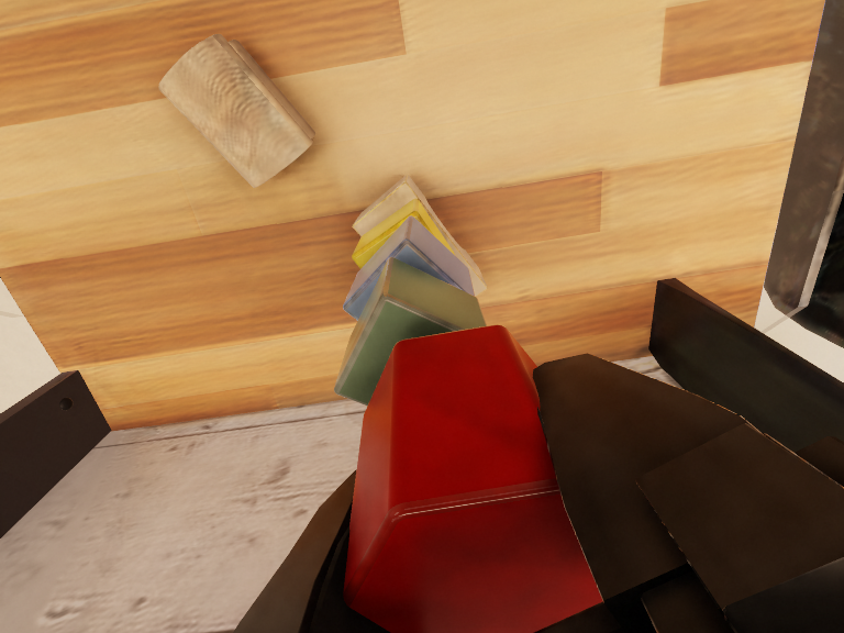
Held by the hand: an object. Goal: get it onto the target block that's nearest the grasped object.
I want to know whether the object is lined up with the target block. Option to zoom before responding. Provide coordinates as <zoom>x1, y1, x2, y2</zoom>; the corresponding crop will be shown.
<zoom>180, 130, 670, 620</zoom>
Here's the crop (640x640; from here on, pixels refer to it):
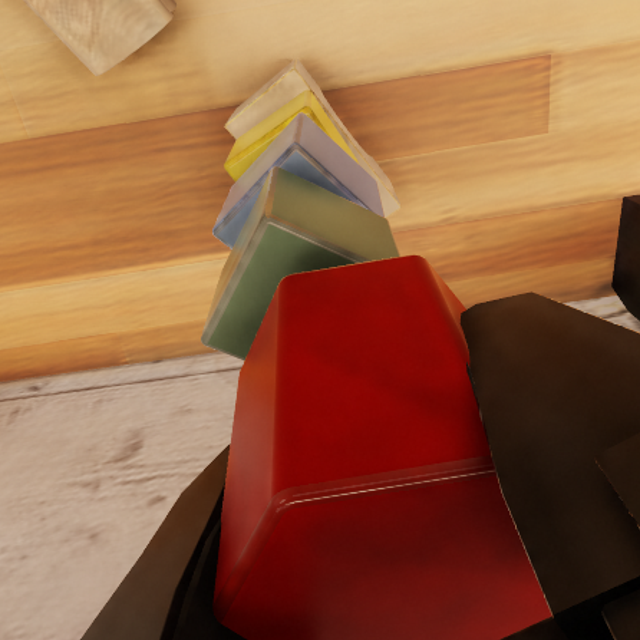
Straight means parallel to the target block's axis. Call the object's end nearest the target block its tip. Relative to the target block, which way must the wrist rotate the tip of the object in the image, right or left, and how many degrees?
Right, 2 degrees
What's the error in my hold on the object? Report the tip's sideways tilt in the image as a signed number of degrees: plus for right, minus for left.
-2°
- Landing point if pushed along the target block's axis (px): (359, 333)
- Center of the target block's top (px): (302, 314)
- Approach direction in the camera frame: [-0.02, -0.41, 0.91]
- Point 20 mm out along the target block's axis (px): (302, 388)
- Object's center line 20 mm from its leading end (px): (384, 447)
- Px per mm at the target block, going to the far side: 4.7
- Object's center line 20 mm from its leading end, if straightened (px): (377, 442)
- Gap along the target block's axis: 7 mm
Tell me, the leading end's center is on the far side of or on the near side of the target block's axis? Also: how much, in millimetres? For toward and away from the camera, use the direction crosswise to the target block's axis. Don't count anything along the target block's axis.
5 mm to the far side
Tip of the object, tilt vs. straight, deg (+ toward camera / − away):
3°
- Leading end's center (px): (362, 354)
